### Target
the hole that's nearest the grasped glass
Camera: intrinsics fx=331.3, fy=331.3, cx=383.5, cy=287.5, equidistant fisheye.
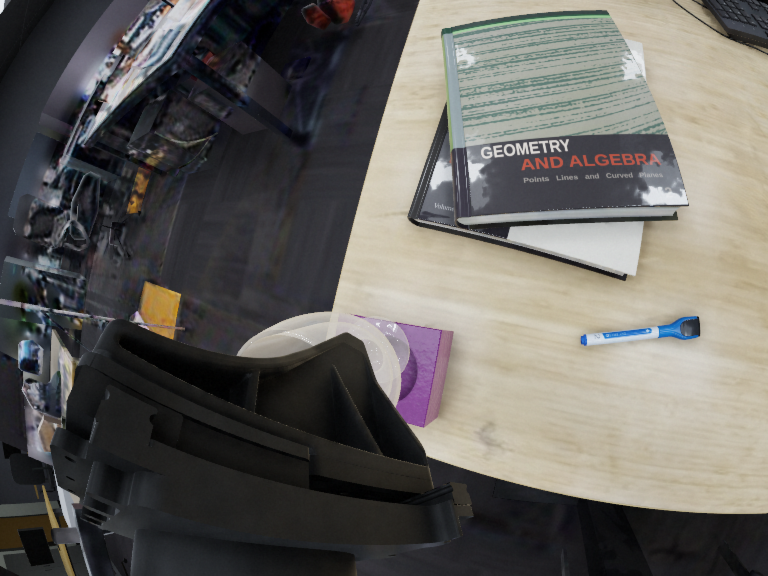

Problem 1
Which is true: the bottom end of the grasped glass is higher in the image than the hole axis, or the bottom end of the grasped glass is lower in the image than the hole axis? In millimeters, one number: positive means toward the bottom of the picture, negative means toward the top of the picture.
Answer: -18

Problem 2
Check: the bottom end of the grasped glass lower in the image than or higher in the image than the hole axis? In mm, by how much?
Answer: 18 mm higher

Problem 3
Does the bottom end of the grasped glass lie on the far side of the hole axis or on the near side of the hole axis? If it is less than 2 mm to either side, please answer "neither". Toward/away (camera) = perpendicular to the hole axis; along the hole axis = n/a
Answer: neither

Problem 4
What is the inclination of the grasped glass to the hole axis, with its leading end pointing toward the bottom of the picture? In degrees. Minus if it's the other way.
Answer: -12.5

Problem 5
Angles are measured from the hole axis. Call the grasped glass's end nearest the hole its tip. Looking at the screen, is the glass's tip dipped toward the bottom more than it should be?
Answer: No

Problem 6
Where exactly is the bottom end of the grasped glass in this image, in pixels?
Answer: (376, 349)

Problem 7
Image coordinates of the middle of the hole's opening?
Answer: (384, 369)

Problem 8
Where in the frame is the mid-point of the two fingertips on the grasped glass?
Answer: (344, 343)

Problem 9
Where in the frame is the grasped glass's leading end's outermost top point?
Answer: (370, 316)

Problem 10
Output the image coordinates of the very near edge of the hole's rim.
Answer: (417, 366)

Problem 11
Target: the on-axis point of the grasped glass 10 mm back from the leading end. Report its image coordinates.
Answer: (372, 352)

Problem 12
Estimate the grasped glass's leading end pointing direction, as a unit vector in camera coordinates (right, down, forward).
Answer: [0.30, -0.05, 0.95]

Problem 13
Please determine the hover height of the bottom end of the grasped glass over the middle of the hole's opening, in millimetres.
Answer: 9

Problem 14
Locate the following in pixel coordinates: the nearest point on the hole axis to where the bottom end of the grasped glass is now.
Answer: (380, 370)

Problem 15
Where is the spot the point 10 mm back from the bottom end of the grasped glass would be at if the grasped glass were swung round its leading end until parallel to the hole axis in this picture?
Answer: (371, 349)

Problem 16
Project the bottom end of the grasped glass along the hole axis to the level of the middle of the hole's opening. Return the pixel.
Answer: (381, 349)

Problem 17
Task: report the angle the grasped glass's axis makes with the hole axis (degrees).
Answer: 13.8
